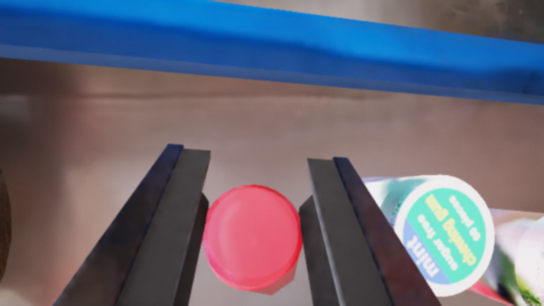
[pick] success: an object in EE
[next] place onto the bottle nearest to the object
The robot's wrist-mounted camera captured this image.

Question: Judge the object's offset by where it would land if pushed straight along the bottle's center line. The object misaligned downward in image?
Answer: No
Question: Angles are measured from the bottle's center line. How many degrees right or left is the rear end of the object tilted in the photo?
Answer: 6° left.
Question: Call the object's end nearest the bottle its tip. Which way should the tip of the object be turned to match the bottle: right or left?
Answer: Left
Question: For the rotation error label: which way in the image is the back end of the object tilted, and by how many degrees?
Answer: Left, 6°
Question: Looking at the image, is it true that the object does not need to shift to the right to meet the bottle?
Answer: No
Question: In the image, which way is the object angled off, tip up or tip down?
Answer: Tip down
